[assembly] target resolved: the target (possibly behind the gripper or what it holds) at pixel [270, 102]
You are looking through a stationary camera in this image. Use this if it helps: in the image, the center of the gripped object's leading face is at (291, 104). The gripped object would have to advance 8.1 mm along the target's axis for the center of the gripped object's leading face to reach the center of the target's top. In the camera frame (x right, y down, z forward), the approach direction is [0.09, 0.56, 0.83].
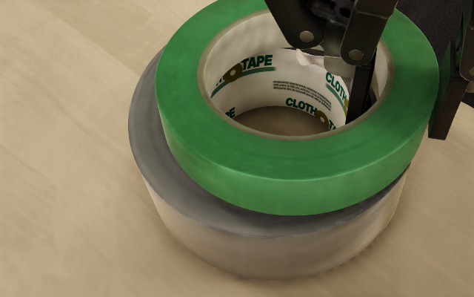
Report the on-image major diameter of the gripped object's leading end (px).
262 px
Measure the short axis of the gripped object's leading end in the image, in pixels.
194 px
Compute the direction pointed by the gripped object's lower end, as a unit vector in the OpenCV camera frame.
[0.06, 0.60, 0.80]
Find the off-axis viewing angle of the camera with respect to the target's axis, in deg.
39°
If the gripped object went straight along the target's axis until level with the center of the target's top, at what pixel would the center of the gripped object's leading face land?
(291, 115)
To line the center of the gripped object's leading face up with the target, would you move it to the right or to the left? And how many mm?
Left, 10 mm
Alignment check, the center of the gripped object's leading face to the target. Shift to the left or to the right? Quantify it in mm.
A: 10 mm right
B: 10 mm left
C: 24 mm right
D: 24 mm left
B
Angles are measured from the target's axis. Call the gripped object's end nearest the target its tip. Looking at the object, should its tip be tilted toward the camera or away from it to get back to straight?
away
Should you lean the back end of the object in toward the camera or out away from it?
toward
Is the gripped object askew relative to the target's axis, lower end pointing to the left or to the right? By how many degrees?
Left, 1°
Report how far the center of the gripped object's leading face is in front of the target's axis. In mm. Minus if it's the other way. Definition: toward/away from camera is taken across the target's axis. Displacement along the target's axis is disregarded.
8
